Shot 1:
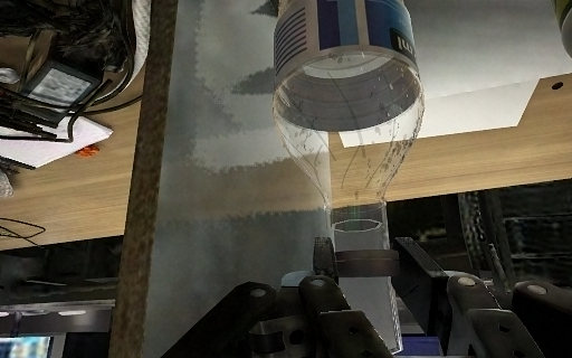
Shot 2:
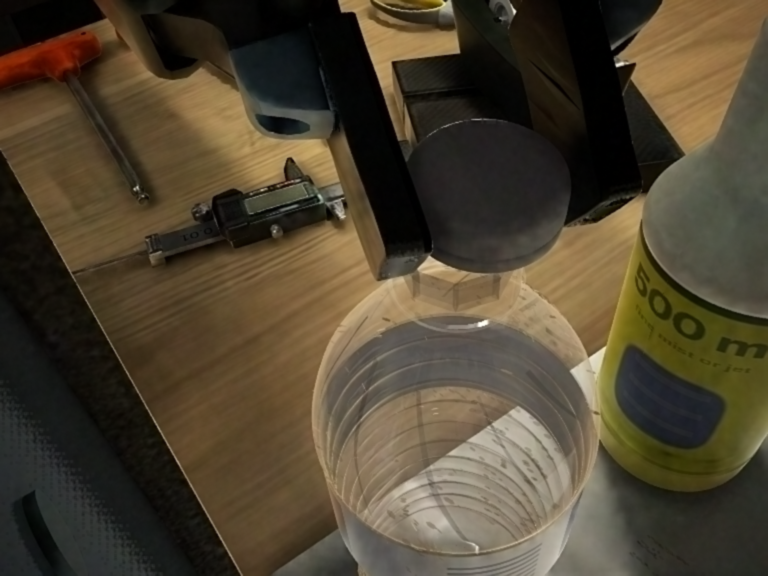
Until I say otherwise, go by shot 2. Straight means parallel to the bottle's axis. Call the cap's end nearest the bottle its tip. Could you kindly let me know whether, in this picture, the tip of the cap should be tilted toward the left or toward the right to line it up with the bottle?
The tip should be tilted toward the right.
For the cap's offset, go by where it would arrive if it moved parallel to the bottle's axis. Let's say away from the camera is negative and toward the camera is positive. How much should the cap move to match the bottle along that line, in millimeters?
-2.0 mm
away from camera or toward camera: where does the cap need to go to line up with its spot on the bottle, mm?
away from camera, 2.0 mm
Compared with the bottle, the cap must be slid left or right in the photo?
Left
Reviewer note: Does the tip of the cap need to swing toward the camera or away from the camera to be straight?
The tip needs to swing 6° toward the camera.
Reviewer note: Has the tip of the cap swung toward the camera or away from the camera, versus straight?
The tip has swung 6° away from the camera.
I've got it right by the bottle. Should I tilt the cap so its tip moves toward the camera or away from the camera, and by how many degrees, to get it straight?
Tip toward the camera, 6°
